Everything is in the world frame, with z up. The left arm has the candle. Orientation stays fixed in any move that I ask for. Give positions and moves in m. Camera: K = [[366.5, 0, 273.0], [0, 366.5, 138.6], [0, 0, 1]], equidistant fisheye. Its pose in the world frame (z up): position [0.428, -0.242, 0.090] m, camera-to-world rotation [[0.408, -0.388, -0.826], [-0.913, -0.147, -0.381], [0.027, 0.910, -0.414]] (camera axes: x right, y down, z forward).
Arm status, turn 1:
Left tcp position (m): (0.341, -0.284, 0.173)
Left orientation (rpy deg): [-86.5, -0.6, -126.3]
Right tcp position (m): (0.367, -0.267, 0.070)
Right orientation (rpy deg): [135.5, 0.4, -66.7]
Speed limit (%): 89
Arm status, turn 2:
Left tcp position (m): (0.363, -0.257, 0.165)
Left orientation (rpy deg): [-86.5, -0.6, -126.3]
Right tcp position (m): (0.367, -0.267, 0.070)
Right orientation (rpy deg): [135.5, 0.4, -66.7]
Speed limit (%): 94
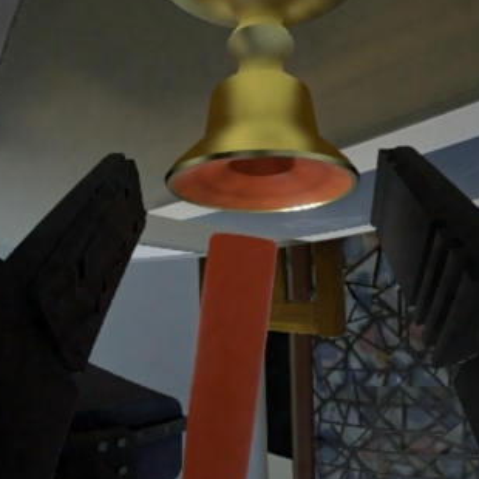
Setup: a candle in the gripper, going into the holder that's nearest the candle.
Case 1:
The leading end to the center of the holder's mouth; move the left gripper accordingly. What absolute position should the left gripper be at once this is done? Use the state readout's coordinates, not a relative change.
(0.363, -0.261, 0.156)
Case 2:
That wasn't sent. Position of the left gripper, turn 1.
(0.341, -0.284, 0.173)
